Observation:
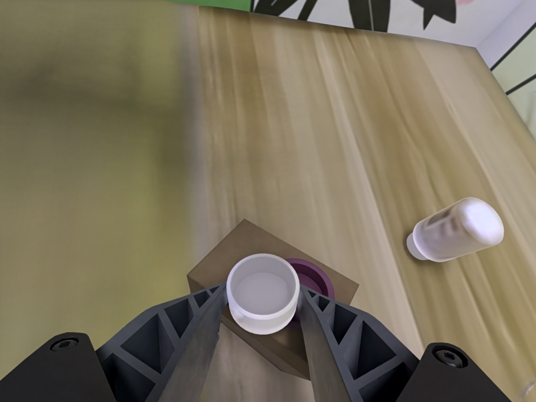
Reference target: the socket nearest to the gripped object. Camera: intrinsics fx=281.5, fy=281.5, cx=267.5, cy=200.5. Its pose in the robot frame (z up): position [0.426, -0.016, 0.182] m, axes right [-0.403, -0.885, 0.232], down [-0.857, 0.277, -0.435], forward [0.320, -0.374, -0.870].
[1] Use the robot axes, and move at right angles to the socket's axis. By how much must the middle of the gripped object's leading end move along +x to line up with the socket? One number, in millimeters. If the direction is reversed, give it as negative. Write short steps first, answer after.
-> Move right ≈ 13.4 mm, along [-0.62, -0.75, 0.23]
Move to the far side ≈ 15.3 mm, along [0.70, -0.66, -0.26]
x: 13.4 × -0.62 + 15.3 × 0.7 = 2.4 mm
Answer: +2.4

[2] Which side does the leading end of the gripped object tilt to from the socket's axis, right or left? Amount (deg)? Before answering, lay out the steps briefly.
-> Leading end at [262, 300]
10 mm back along its center line: [263, 288]
If it were straight, that would be at [264, 288]
The difference has a component of 1.5 px left
At about 2.6 px/mm, that's 1.5 / 2.6 = 0.6 mm
Its rear end leans asin(0.6 / 10) = 3° that way, so its leading end points right
Answer: 3° right

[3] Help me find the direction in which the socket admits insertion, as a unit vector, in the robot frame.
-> [-0.35, 0.00, -0.94]

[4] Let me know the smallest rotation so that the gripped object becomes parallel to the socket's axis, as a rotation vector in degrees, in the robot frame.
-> [2, -2, -1]

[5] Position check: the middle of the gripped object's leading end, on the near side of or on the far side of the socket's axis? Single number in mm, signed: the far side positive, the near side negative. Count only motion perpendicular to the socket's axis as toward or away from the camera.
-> -15.3

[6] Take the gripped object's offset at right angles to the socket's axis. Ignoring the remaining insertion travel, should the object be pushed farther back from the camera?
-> Yes.

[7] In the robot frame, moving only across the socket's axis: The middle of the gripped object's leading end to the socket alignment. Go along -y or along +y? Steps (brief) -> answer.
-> Move right ≈ 13.4 mm, along [-0.62, -0.75, 0.23]
Move to the far side ≈ 15.3 mm, along [0.70, -0.66, -0.26]
y: 13.4 × -0.75 + 15.3 × -0.66 = -20.1 mm
Answer: -y

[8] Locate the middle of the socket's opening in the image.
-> [296, 290]

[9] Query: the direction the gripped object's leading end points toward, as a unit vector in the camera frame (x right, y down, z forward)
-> [-0.02, 0.72, 0.70]

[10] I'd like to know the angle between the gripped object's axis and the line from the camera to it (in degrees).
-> 26

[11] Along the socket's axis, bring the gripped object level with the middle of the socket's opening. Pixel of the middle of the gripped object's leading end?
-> [261, 313]

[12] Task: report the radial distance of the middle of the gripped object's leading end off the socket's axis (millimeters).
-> 20.3
